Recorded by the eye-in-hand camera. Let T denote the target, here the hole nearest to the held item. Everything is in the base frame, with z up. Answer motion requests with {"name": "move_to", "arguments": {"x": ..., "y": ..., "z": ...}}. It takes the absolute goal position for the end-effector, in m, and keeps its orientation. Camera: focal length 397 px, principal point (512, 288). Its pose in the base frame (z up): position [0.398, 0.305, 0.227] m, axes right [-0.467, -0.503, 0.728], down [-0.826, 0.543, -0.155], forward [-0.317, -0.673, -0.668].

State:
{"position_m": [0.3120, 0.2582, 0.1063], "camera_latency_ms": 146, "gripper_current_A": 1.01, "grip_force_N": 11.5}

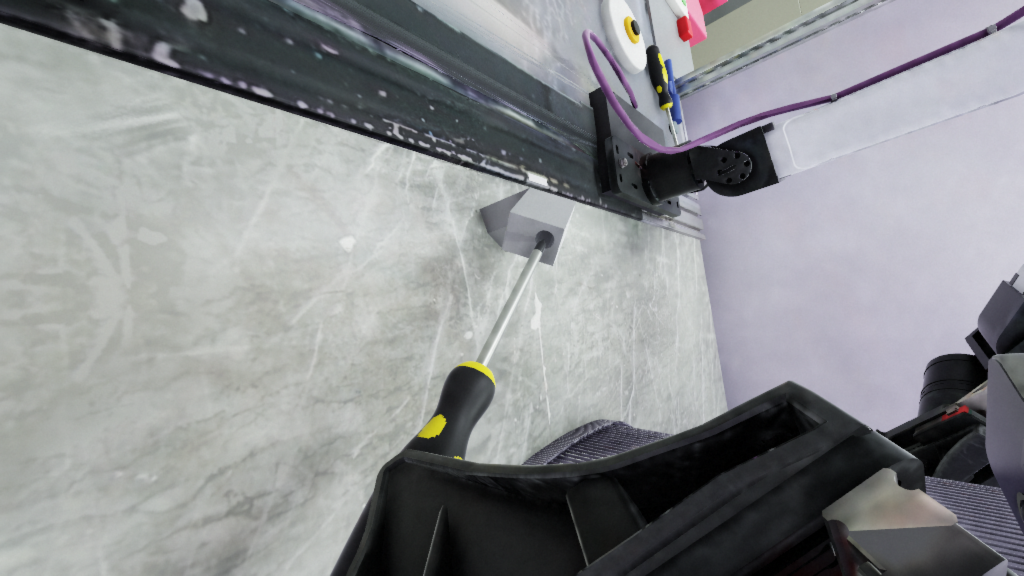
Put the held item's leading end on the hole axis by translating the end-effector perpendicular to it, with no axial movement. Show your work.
Now at [0.3120, 0.2582, 0.1063]
Move by [-0.0004, -0.0001, 0.0003]
x: 0.3120 - 0.0004 = 0.3116
y: 0.2582 - 0.0001 = 0.2581
z: 0.1063 + 0.0003 = 0.1066
Final answer: {"name": "move_to", "arguments": {"x": 0.3116, "y": 0.2581, "z": 0.1066}}
